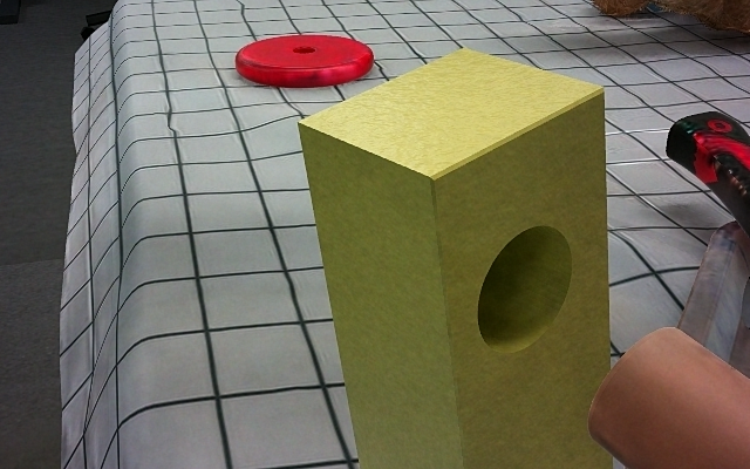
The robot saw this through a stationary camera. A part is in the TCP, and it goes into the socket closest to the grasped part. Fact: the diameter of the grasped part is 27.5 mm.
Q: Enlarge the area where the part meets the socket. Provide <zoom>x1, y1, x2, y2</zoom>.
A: <zoom>380, 99, 750, 469</zoom>
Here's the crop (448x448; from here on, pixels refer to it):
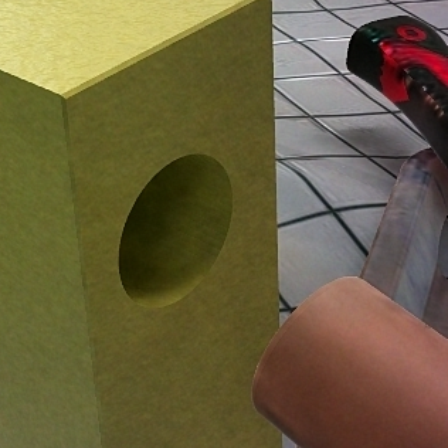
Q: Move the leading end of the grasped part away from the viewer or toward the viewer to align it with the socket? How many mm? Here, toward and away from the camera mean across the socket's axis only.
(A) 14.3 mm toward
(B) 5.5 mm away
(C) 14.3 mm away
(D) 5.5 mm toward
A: D
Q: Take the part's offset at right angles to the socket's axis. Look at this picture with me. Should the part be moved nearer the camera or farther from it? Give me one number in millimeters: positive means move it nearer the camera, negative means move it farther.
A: +5.5 mm
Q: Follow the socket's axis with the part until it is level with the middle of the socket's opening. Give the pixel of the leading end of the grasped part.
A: [176, 276]
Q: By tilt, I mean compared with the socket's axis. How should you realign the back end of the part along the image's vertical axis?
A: Tilt it up
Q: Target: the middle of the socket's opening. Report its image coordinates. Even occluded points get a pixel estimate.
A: [177, 231]
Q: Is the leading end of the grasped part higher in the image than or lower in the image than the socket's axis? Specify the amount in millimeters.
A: Lower, 7.1 mm
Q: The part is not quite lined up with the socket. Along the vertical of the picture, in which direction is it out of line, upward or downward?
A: Downward
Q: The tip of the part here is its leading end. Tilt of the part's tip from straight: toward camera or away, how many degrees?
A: Toward, 8°
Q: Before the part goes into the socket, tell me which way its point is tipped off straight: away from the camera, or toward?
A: Toward
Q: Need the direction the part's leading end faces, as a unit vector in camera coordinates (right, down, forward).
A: [-0.62, -0.51, 0.59]
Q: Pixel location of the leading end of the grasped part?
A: [305, 342]
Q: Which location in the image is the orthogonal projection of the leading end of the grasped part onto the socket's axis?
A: [309, 295]
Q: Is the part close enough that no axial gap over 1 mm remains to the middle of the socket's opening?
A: No
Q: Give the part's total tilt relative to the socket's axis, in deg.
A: 13 degrees
